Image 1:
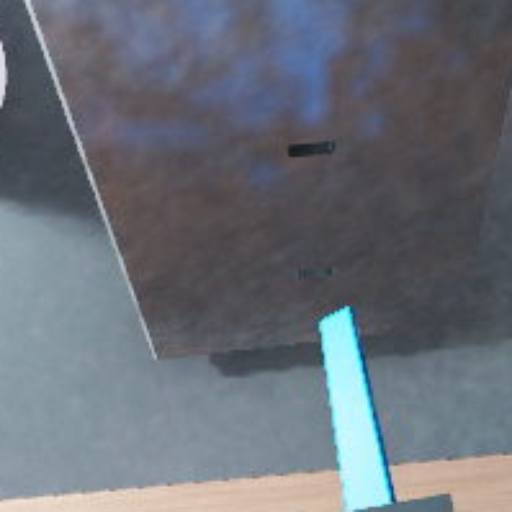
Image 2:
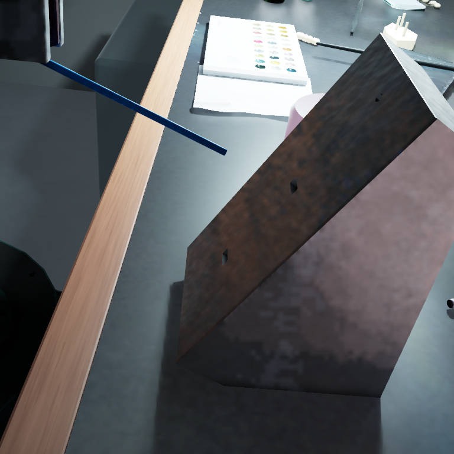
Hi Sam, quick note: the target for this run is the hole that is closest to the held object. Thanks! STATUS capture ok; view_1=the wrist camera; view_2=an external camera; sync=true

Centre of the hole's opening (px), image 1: (311, 149)
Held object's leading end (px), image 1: (336, 312)
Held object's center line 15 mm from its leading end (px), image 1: (351, 396)
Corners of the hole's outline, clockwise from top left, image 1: (287, 145), (335, 141), (335, 153), (288, 157)
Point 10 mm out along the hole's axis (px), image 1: (319, 199)
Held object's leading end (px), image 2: (224, 152)
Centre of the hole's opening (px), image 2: (293, 185)
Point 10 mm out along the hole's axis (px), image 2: (273, 172)
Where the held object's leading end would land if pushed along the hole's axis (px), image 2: (287, 192)
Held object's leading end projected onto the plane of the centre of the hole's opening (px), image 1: (312, 161)

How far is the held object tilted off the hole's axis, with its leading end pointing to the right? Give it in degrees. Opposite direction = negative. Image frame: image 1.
-0.9

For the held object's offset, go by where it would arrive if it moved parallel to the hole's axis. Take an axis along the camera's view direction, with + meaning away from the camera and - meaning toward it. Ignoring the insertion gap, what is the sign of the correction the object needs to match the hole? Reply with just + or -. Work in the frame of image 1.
-

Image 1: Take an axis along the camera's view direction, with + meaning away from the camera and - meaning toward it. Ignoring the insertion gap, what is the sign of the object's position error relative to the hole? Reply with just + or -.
+

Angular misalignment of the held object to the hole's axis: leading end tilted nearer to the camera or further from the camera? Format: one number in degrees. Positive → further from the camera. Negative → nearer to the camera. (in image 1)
-5.7

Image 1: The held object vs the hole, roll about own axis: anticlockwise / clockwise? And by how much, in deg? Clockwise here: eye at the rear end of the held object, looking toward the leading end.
26.3° anticlockwise

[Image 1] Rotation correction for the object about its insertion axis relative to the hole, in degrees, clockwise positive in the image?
+26.3

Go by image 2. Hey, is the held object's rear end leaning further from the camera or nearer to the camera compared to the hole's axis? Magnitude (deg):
1.2° further

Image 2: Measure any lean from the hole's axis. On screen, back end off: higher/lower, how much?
Lower, 5.7°
